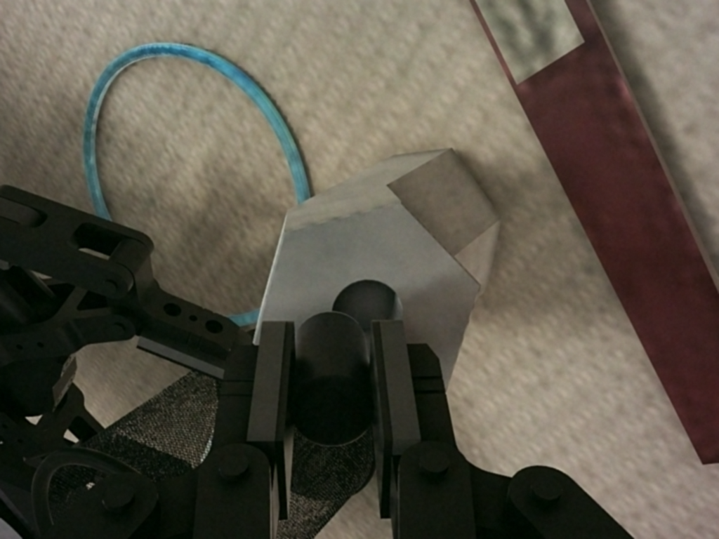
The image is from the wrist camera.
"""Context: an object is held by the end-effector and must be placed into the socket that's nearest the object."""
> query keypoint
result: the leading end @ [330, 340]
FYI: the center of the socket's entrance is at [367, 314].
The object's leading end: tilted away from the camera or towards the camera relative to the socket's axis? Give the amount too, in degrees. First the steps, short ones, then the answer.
Leading end at [330, 340]
30 mm back along its center line: [332, 410]
If it were straight, that would be at [334, 382]
The difference has a component of 29.0 px away from the camera
At about 4.52 px/mm, that's 29.0 / 4.52 = 6.4 mm
Its rear end leans asin(6.4 / 30) = 12° that way, so its leading end points towards the camera
Final answer: 12° towards
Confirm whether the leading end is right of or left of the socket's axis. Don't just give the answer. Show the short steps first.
Leading end at [330, 340], socket at [367, 314]
Gap along the axis ≈ 10.1 mm
Pushed straight in, it lands at [328, 329]
Its miss has a component of 40.5 px left
Scale that way ≈ 3.9 px/mm
Offset = 40.5 / 3.9 = 10.4 mm
Final answer: left
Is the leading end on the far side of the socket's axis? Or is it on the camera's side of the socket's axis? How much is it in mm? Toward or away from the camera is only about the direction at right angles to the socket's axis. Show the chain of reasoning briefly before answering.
Leading end at [330, 340], socket at [367, 314]
Gap along the axis ≈ 10.1 mm
Pushed straight in, it lands at [328, 329]
Its miss has a component of 7.5 px away from the camera
Scale that way ≈ 3.75 px/mm
Offset = 7.5 / 3.75 = 2.0 mm
Final answer: 2.0 mm to the far side
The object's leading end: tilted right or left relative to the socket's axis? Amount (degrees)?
3° right
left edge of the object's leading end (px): [294, 346]
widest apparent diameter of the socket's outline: 72 px
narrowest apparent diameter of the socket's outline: 68 px
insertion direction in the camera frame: [-0.06, -0.20, 0.98]
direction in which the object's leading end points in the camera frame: [-0.05, -0.41, 0.91]
